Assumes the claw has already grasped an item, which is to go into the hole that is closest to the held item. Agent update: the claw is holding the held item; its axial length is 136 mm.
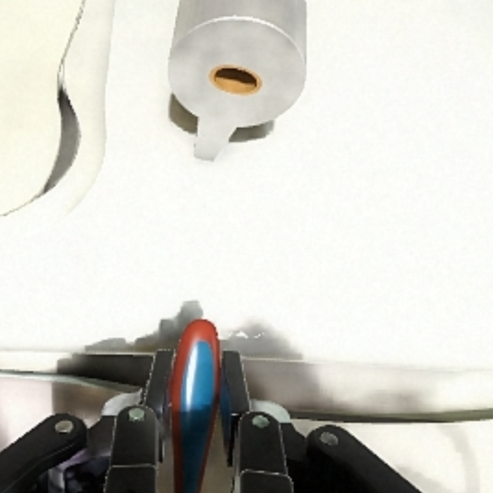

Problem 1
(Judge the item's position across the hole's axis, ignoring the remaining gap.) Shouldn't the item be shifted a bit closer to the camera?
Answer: No
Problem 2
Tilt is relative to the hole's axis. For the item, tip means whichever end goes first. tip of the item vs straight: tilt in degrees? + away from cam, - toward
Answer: -17°
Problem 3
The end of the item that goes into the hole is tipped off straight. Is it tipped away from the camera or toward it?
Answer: toward
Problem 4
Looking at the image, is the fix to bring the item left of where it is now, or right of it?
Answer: The fix is to bring it right.
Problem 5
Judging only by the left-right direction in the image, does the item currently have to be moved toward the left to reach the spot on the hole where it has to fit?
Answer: No
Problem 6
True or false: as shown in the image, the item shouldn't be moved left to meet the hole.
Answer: True
